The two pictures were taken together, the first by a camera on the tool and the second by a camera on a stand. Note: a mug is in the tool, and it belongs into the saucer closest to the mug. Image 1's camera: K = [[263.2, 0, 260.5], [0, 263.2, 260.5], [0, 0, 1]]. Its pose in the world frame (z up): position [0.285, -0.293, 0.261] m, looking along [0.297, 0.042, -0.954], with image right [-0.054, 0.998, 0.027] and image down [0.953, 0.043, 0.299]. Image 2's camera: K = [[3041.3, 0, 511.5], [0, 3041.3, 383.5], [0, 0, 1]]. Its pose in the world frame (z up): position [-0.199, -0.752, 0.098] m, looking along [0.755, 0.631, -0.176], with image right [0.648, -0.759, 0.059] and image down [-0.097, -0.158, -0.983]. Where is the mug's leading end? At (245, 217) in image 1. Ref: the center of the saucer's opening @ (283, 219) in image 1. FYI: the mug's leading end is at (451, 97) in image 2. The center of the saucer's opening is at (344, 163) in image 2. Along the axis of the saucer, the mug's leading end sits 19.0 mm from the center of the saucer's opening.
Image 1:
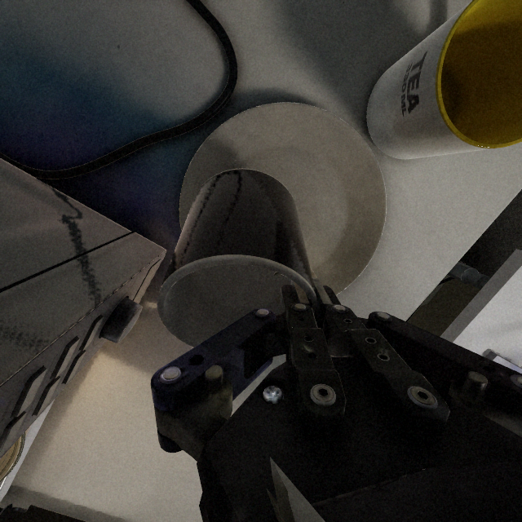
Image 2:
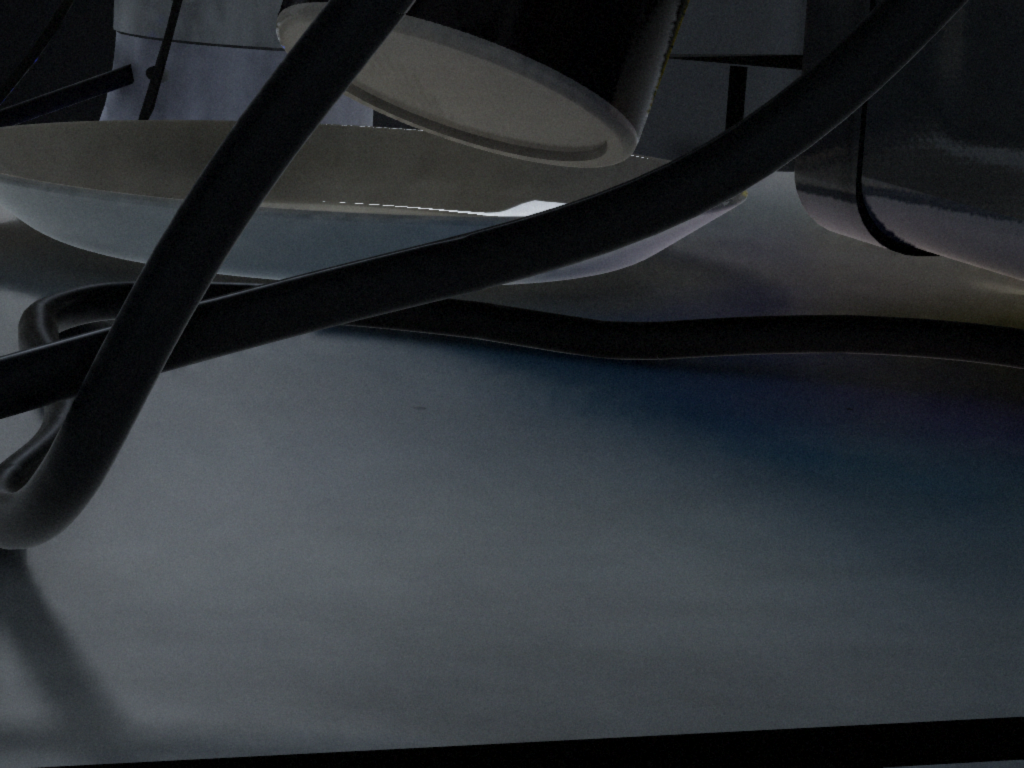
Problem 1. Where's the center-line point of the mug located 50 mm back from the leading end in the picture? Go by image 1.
(242, 256)
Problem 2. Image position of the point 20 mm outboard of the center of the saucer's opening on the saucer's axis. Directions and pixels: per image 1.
(286, 222)
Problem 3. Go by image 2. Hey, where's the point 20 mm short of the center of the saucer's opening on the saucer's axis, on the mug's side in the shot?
(348, 77)
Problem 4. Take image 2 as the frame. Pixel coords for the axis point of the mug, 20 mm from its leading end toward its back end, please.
(479, 16)
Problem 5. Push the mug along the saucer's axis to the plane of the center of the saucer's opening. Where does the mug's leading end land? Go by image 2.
(446, 180)
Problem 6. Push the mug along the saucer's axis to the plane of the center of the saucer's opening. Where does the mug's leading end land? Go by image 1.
(245, 214)
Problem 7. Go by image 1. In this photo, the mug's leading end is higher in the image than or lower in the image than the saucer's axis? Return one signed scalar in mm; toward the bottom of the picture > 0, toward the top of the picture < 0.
-5
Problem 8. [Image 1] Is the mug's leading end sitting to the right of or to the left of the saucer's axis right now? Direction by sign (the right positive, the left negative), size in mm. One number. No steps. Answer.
-34
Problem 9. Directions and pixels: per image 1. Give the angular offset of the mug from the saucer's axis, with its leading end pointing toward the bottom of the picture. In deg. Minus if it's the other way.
-25
